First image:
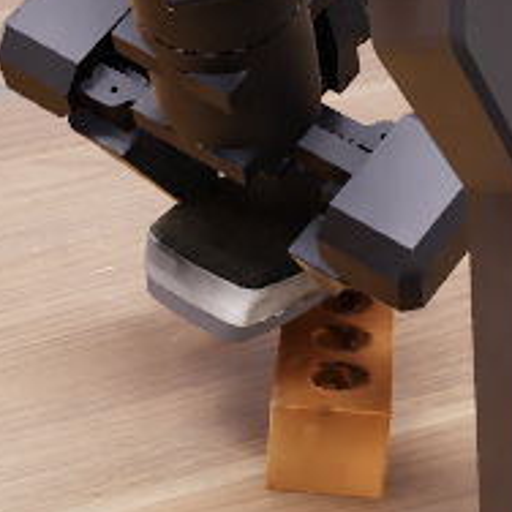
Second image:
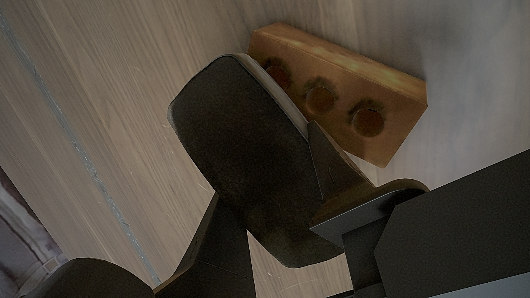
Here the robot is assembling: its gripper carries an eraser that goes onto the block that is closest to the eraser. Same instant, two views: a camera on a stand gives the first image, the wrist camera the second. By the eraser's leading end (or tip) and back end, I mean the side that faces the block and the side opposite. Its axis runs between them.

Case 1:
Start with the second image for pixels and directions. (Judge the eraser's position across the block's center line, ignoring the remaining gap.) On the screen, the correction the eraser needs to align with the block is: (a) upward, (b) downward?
(a) upward
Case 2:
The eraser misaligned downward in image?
Yes
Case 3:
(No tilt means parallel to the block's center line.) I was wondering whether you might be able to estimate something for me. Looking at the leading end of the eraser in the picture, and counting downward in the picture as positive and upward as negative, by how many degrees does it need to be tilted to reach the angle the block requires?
-8.3°
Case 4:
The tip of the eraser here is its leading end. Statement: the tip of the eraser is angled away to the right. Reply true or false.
false
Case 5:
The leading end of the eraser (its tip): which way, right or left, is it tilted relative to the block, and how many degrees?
Left, 5.2°
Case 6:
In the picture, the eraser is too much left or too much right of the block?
Too much left
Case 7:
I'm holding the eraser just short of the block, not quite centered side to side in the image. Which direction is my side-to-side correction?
Rightward.
